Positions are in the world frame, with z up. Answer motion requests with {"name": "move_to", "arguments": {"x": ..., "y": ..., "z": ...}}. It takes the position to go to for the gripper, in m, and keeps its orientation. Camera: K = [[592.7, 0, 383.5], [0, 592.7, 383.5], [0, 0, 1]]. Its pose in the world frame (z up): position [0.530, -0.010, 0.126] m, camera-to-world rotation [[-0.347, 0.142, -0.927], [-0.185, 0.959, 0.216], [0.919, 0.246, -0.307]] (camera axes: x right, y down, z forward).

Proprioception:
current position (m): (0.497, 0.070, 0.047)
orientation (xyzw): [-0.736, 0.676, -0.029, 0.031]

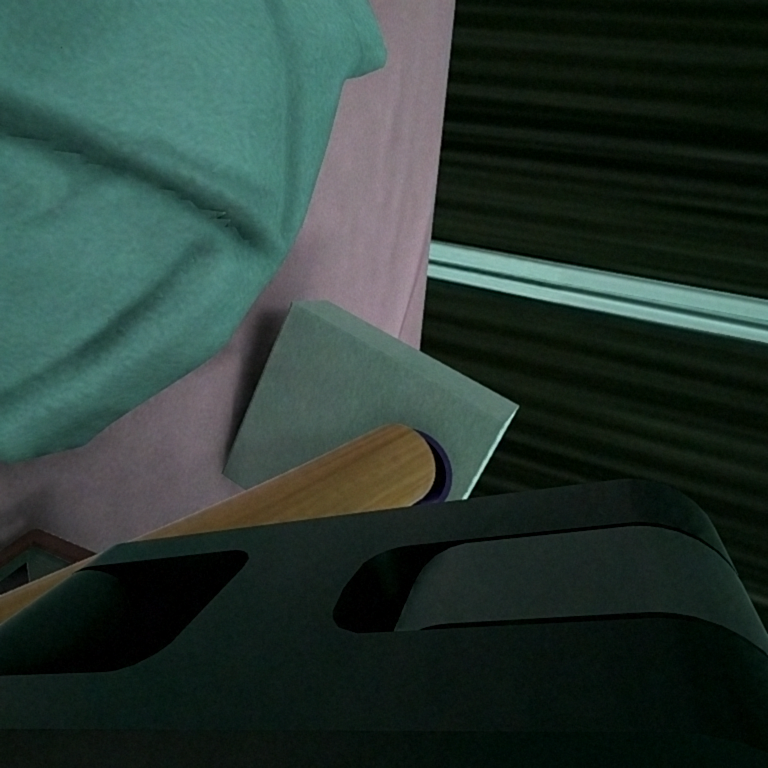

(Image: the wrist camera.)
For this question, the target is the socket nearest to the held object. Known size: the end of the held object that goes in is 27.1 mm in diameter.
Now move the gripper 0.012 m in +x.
{"name": "move_to", "arguments": {"x": 0.509, "y": 0.070, "z": 0.047}}
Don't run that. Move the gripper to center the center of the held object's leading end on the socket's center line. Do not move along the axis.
{"name": "move_to", "arguments": {"x": 0.497, "y": 0.078, "z": 0.046}}
